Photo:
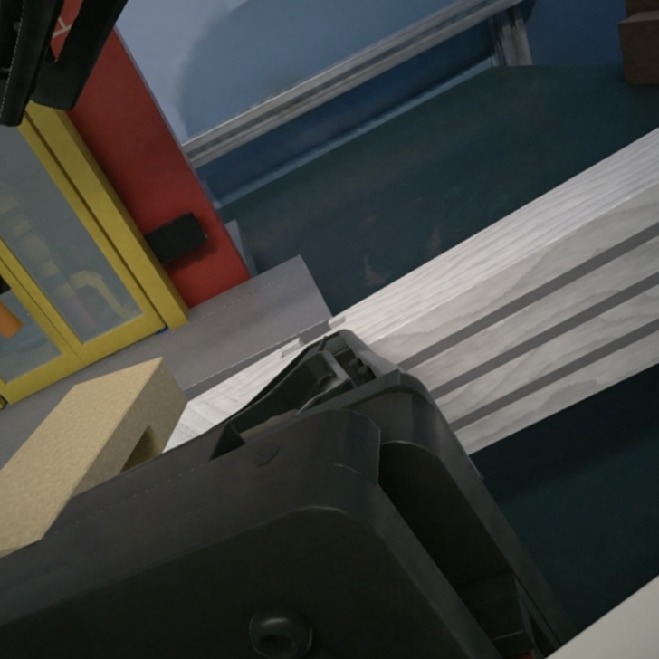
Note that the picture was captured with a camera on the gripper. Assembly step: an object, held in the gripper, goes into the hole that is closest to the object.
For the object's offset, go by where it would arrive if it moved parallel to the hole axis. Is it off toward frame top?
Yes

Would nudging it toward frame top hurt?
Yes

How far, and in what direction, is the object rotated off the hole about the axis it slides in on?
4 degrees clockwise

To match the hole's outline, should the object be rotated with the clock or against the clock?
against

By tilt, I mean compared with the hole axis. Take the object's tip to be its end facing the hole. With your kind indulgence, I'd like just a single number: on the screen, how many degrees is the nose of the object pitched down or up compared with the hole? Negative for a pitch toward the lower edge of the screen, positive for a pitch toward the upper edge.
-12°

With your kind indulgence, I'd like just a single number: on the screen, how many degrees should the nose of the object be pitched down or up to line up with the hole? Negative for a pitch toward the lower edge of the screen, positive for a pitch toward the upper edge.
+12°

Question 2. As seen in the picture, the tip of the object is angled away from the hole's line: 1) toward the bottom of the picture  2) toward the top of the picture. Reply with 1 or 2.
1

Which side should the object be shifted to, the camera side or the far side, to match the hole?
The far side, 10.1 mm.

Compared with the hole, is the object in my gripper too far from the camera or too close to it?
It's too close to the camera.

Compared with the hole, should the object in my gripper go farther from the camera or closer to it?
It should go farther from the camera.
